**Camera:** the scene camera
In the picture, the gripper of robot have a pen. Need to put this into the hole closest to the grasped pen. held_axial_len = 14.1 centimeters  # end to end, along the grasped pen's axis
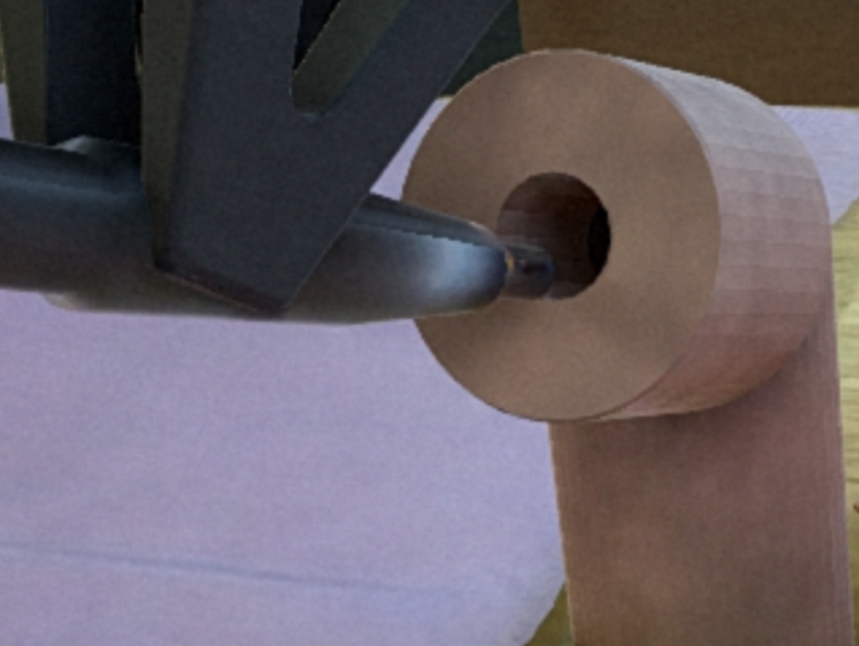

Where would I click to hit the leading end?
(531,273)

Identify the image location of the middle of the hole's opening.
(552,236)

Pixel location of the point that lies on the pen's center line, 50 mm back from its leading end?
(202,230)

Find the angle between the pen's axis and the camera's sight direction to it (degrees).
32°

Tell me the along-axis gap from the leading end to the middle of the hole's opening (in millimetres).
2.5 mm

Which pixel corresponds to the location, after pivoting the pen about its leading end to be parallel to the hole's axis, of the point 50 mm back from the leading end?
(228,263)

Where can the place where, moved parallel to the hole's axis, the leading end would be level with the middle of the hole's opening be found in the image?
(543,273)

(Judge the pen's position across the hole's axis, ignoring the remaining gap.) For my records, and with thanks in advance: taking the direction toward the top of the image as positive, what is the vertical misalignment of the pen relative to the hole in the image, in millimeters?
-3.8 mm

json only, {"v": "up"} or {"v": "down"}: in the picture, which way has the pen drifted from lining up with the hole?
{"v": "down"}

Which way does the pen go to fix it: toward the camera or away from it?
Toward the camera, 0.9 mm.

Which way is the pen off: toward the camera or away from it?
Away from the camera, 0.9 mm.

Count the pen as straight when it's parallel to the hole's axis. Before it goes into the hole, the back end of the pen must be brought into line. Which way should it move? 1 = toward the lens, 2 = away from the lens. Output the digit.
1

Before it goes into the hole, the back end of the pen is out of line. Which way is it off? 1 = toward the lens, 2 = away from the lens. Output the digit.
2
